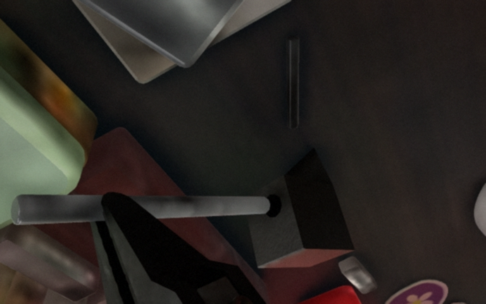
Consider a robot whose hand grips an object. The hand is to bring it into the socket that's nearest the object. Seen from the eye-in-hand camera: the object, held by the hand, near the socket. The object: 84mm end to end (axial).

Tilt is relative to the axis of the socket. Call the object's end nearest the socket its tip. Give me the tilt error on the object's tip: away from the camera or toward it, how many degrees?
Away from the camera, 6°
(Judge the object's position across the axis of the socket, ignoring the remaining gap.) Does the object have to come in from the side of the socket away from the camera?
Yes
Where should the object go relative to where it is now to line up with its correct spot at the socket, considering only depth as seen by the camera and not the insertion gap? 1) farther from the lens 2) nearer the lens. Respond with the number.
2
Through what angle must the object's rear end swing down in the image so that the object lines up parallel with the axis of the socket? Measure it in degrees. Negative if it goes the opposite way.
-5
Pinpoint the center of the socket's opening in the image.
[272, 205]
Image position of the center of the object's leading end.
[264, 205]
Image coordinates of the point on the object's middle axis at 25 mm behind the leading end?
[217, 206]
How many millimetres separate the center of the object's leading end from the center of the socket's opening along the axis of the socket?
2.0 mm
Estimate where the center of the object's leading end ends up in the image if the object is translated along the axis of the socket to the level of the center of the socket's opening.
[267, 205]
